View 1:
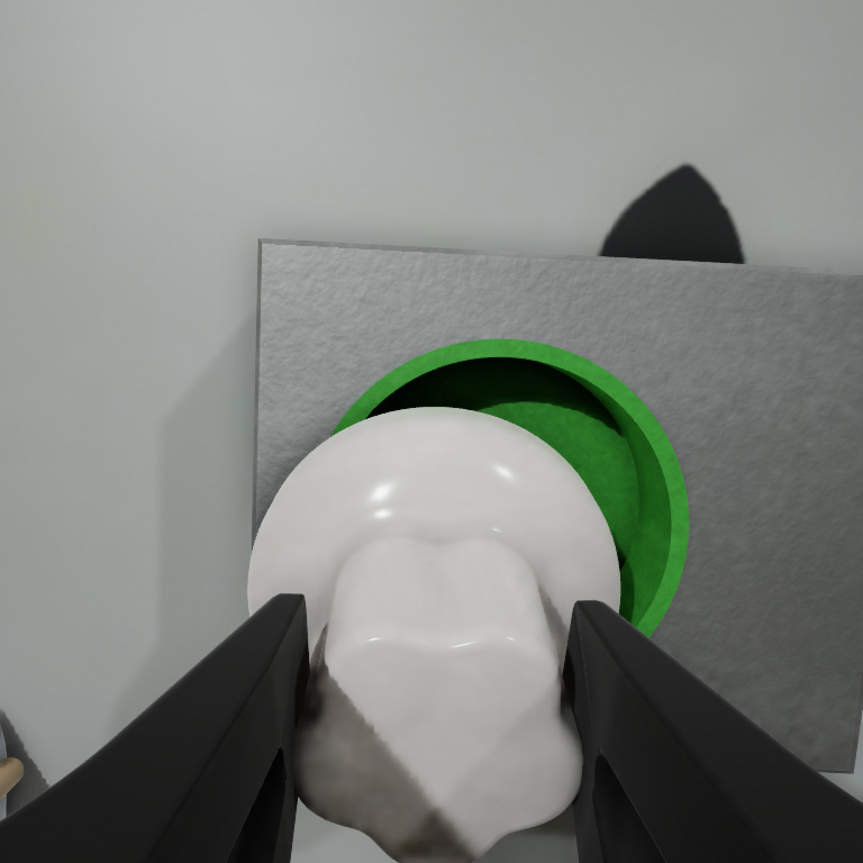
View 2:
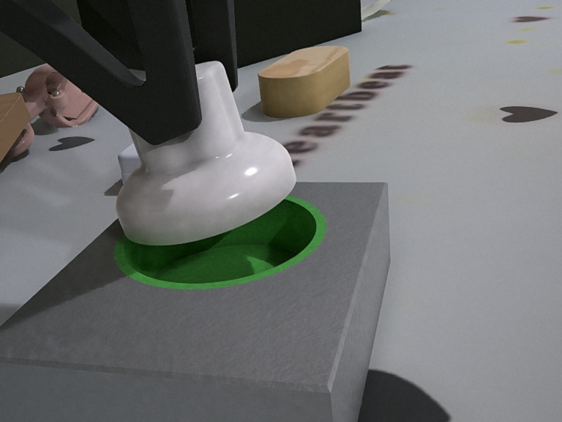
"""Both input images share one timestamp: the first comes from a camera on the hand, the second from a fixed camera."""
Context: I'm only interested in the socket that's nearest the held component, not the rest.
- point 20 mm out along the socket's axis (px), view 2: (209, 163)
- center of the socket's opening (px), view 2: (220, 233)
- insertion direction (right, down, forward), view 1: [0.01, -0.13, 0.99]
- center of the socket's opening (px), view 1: (497, 531)
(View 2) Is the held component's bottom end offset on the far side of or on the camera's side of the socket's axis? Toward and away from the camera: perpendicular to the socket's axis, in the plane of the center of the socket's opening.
far side
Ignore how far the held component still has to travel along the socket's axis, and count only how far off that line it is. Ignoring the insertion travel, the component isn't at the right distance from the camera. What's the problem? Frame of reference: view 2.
It's too far from the camera.
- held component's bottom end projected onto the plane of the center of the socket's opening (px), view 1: (434, 563)
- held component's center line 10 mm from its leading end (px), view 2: (199, 169)
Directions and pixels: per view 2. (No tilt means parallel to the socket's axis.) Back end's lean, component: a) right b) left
b
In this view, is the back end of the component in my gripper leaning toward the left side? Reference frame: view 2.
Yes
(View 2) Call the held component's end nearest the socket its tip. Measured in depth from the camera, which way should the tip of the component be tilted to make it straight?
Away from the camera
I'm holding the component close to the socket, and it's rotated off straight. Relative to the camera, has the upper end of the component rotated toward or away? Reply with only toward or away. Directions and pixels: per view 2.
away
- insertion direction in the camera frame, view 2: [0.10, 0.91, 0.41]
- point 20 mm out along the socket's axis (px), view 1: (510, 575)
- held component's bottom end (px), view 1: (433, 574)
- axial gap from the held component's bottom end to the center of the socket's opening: 4.9 mm
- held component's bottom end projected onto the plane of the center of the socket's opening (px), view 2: (213, 218)
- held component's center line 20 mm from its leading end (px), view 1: (435, 657)
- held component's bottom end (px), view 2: (210, 202)
